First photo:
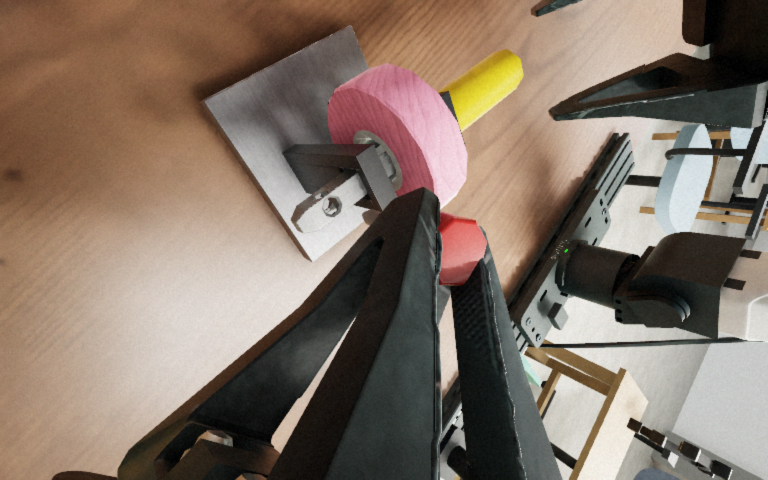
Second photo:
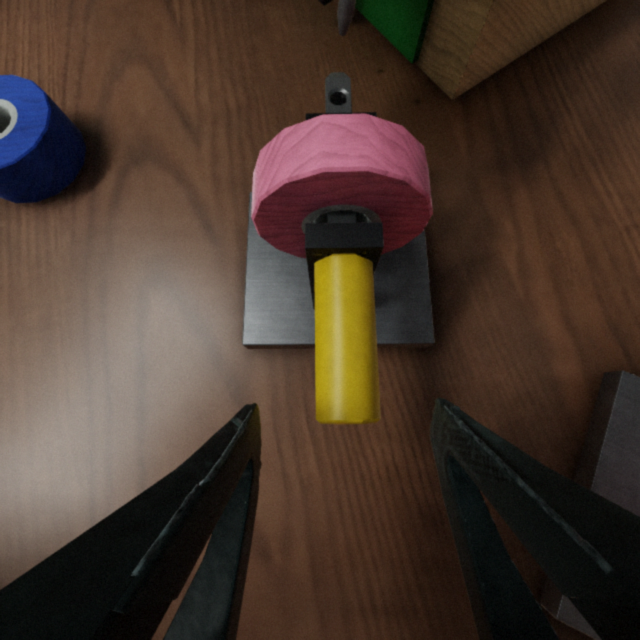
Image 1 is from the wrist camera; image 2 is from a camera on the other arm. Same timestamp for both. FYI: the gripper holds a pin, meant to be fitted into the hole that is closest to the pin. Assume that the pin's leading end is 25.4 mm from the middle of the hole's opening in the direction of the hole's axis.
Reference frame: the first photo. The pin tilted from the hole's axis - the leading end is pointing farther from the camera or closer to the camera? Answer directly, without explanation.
Farther
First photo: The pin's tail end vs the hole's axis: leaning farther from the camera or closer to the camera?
Closer
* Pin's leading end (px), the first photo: (364, 214)
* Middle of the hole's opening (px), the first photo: (332, 206)
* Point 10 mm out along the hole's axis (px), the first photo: (344, 209)
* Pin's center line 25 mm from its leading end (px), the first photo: (395, 227)
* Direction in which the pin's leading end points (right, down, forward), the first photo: [-0.41, -0.21, 0.89]
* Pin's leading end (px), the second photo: (342, 34)
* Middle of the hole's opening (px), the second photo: (338, 96)
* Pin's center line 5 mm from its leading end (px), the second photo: (344, 17)
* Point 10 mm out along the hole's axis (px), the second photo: (339, 74)
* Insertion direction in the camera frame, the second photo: [0.02, 0.24, 0.97]
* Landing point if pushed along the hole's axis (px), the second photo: (339, 96)
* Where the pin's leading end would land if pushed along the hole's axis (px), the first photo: (331, 205)
